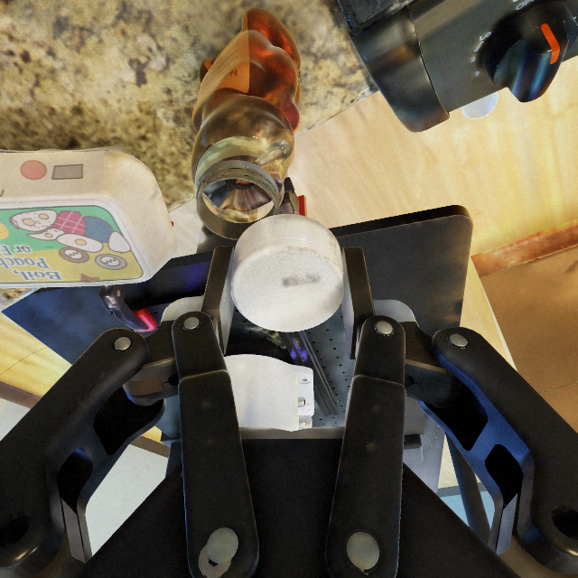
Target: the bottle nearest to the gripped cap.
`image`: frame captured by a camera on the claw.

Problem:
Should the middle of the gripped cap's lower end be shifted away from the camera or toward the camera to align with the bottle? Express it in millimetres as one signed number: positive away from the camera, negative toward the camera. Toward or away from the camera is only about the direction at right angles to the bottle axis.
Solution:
-2.0

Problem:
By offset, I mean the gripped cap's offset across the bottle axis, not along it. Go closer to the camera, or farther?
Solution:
Closer.

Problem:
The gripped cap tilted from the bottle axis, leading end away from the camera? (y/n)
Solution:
Yes
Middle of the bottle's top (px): (237, 211)
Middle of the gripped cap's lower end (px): (287, 260)
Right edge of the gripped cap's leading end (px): (340, 264)
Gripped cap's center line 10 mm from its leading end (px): (287, 277)
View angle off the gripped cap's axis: 36.1 degrees
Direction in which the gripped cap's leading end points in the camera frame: [-0.01, -0.64, 0.77]
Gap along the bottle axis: 24.7 mm
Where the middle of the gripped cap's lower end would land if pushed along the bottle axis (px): (287, 218)
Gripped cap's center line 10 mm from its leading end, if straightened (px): (287, 280)
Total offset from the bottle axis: 21.0 mm
